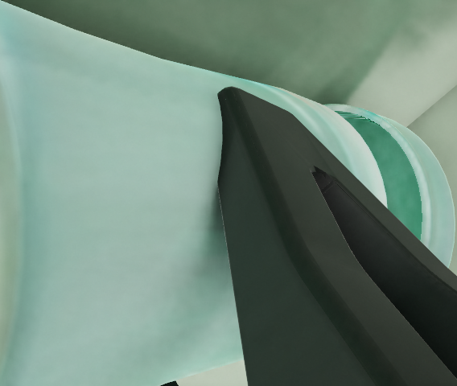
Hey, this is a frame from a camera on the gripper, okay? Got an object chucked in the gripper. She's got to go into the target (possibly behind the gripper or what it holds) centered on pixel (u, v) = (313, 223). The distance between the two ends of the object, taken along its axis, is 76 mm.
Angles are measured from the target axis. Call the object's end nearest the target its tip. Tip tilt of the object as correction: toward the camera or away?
As correction, the tip should be tilted 7° toward the camera.

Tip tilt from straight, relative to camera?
7° away from the camera.

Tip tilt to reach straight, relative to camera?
7° toward the camera.

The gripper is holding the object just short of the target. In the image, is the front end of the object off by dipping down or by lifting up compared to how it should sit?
up

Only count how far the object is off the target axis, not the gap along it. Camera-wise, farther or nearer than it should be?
Farther

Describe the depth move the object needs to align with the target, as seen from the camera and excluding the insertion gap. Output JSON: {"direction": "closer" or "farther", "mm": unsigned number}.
{"direction": "closer", "mm": 2.3}
